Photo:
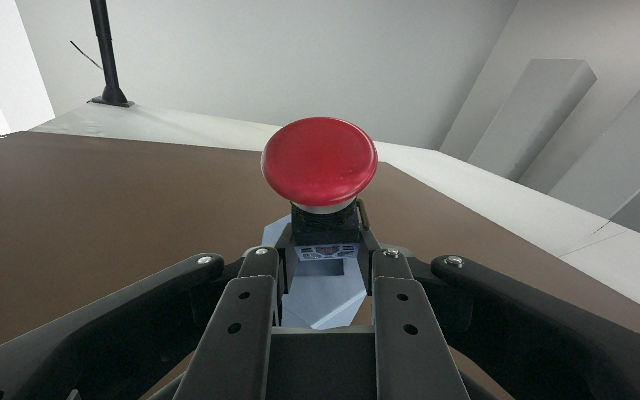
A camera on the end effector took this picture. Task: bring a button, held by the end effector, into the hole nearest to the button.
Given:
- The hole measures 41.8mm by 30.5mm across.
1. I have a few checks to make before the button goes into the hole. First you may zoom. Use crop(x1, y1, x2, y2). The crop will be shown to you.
crop(230, 110, 450, 330)
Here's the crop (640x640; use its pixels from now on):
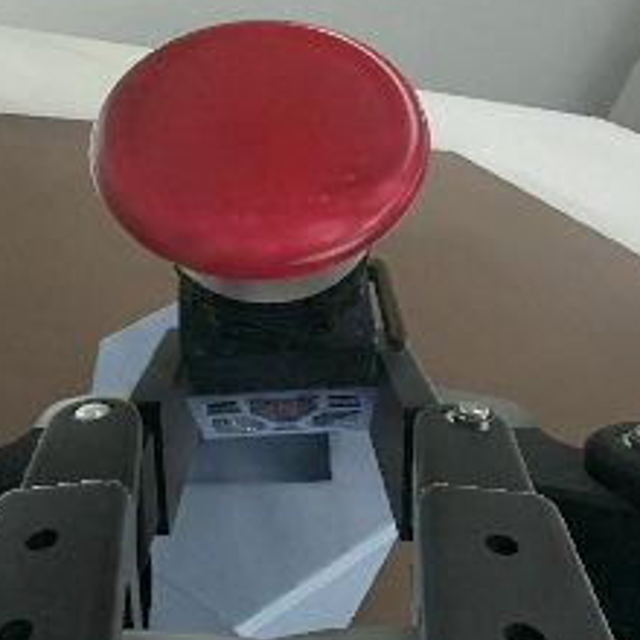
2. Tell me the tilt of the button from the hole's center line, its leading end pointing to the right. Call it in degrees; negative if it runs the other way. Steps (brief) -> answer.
Leading end at (283, 385)
50 mm back along its center line: (264, 256)
If it were straight, that would be at (267, 252)
The difference has a component of 4.0 px to the left
At about 6.57 px/mm, that's 4.0 / 6.57 = 0.6 mm
Its tail end leans asin(0.6 / 50) = 1° that way, so its leading end points to the right
Answer: +1
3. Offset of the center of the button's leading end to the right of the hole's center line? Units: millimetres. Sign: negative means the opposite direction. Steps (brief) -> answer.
Leading end at (283, 385), hole at (239, 415)
Gap along the axis ≈ 8.2 mm
Pushed straight in, it lands at (284, 400)
Its miss has a component of 48.1 px to the right
Scale that way ≈ 4.33 px/mm
Offset = 48.1 / 4.33 = 11.1 mm
Answer: +11.1
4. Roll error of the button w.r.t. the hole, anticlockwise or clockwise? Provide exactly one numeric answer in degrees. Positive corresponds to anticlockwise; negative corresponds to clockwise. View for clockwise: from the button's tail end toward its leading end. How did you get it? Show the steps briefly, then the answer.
Across its leading end, its midline runs from (204, 390) to (363, 380)
Matched to the hole, that would run from (204, 388) to (363, 383)
So it's rolled about 2° anticlockwise
Answer: +2
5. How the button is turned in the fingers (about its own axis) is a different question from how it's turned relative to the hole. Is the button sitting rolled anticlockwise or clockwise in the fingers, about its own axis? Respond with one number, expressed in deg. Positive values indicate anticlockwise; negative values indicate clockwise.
+2
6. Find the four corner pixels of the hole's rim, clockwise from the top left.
(157, 358), (326, 353), (334, 482), (142, 485)
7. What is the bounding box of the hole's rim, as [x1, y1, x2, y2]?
[142, 353, 334, 485]
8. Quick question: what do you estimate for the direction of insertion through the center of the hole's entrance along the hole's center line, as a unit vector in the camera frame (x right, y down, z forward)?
[0.08, 0.58, 0.81]
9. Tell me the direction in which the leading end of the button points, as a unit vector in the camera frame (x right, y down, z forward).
[0.09, 0.56, 0.82]
